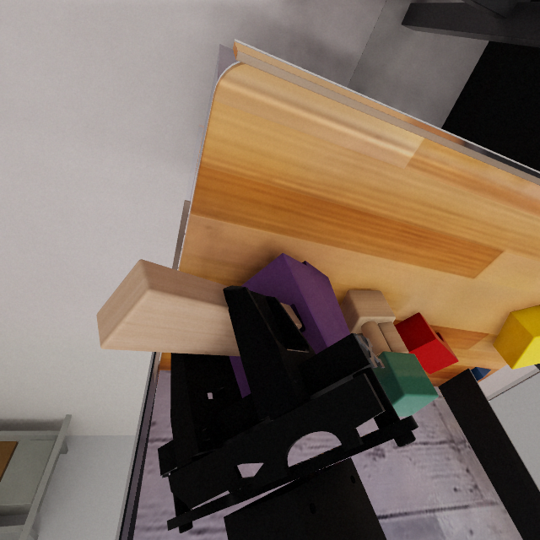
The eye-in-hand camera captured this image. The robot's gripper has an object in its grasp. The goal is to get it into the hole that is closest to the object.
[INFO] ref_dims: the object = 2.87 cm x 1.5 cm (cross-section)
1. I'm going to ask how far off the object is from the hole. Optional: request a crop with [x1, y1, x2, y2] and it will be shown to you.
[110, 190, 350, 430]
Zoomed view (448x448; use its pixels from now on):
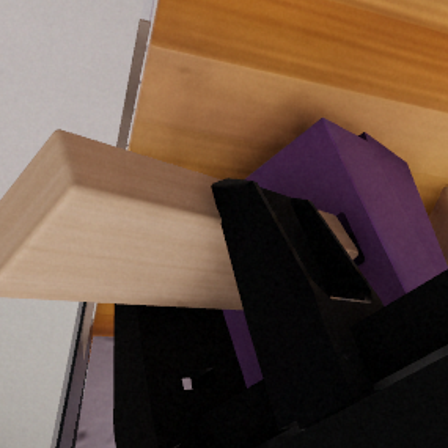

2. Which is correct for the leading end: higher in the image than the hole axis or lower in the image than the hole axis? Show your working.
Leading end at (314, 264), hole at (315, 261)
Gap along the axis ≈ 0.6 mm
Pushed straight in, it lands at (315, 264)
Its miss has a component of 3.0 px toward the bottom of the picture
Scale that way ≈ 3.42 px/mm
Offset = 3.0 / 3.42 = 0.9 mm
Answer: Lower

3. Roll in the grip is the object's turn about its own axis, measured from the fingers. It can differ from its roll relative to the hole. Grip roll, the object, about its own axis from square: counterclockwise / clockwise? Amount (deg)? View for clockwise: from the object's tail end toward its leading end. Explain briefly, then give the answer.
Across its leading end, its midline runs from (282, 293) to (348, 233)
Square in the fingers, that would run from (279, 287) to (351, 239)
So it's rolled about 8° counterclockwise
Answer: 8° counterclockwise

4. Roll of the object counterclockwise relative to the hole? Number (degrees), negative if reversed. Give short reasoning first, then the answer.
Across its leading end, its midline runs from (282, 293) to (348, 233)
Matched to the hole, that would run from (279, 287) to (351, 239)
So it's rolled about 9° counterclockwise
Answer: 9

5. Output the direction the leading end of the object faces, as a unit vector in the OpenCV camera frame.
[0.59, 0.26, 0.76]

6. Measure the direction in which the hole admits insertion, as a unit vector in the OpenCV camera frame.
[0.59, 0.26, 0.76]
